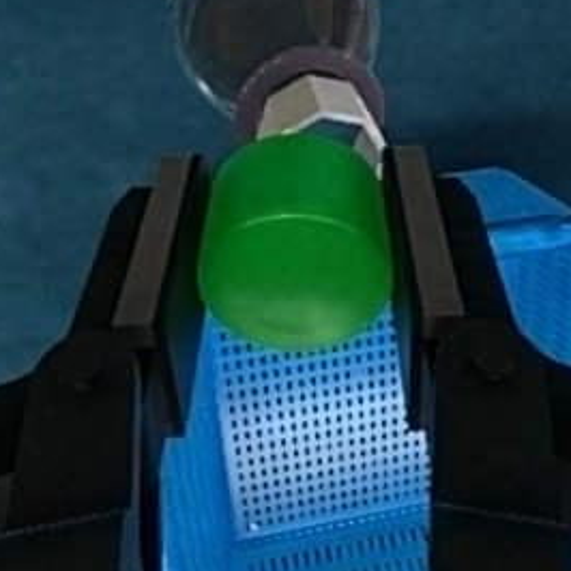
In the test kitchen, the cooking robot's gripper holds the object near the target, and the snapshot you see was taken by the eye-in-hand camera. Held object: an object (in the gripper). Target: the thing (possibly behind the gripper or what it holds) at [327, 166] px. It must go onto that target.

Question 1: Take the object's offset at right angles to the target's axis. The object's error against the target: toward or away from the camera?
Toward
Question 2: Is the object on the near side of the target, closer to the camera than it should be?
Yes
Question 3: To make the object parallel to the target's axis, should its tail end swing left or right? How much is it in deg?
Right, 11°
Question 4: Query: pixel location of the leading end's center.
[297, 205]
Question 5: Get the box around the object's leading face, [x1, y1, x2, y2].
[210, 133, 384, 270]
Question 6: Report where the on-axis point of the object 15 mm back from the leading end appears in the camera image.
[295, 268]
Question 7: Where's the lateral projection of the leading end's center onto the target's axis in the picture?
[345, 214]
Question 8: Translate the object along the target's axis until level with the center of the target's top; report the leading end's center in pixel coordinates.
[284, 157]
